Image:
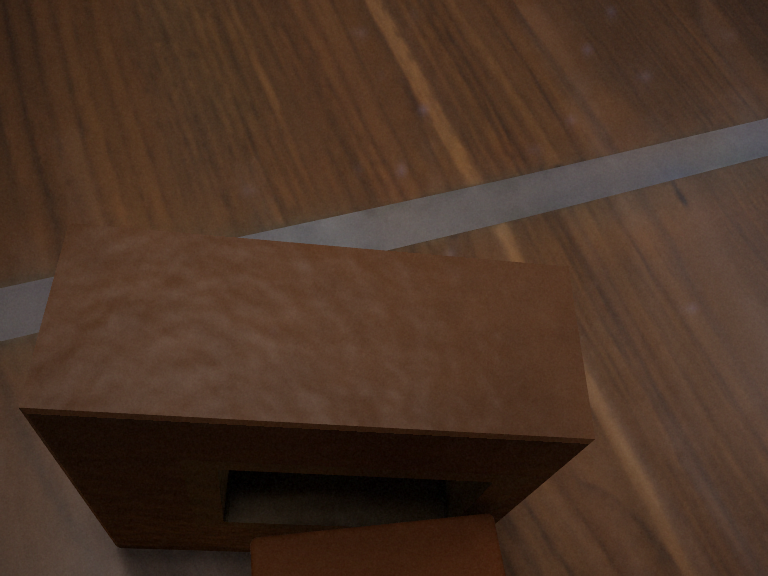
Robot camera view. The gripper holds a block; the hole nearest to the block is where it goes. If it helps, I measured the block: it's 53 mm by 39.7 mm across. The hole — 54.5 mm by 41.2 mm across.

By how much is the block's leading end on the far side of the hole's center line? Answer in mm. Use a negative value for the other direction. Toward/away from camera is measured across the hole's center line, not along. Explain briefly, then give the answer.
Leading end at (364, 546), hole at (347, 503)
Gap along the axis ≈ 5.3 mm
Pushed straight in, it lands at (364, 523)
Its miss has a component of 19.1 px farther from the camera
Scale that way ≈ 1.11 px/mm
Offset = 19.1 / 1.11 = 17.2 mm
Answer: 17.2

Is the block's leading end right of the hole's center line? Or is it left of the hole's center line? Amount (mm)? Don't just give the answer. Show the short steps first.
Leading end at (364, 546), hole at (347, 503)
Gap along the axis ≈ 5.3 mm
Pushed straight in, it lands at (364, 523)
Its miss has a component of 18.1 px right
Scale that way ≈ 4.35 px/mm
Offset = 18.1 / 4.35 = 4.2 mm
Answer: 4.2 mm right

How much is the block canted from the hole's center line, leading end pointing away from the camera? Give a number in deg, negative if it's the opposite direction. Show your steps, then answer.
If it were straight, the block would be seen about 78° from end-on
It's seen about 78° from end-on
Its back end leans 78 - 78 = 0°
Answer: 0

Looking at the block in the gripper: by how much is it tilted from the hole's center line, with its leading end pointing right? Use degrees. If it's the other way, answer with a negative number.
-8
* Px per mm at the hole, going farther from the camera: 1.2
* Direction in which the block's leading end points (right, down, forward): [-0.14, -0.85, 0.52]
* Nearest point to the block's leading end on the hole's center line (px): (346, 528)
